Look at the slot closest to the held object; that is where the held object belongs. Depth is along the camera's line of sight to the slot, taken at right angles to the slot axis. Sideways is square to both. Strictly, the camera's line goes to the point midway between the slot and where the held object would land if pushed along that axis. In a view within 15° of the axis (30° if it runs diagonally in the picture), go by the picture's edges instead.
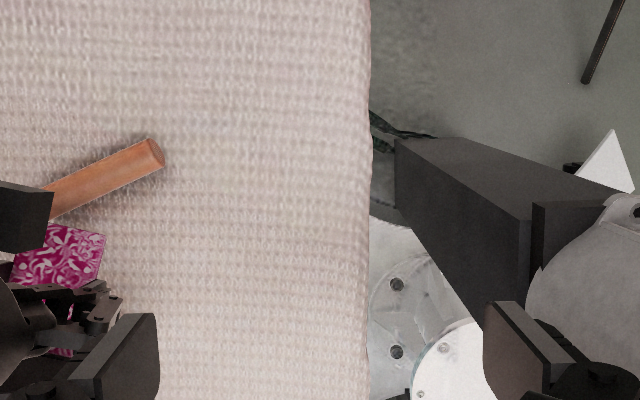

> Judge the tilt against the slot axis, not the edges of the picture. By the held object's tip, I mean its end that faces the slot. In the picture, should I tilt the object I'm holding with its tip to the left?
No
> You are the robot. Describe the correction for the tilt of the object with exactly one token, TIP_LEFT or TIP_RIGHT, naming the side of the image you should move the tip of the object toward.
TIP_RIGHT
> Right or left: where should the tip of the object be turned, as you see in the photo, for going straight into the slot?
right
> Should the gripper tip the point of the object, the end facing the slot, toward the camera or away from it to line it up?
Away from it
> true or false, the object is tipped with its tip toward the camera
true
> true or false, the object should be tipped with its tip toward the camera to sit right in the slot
false
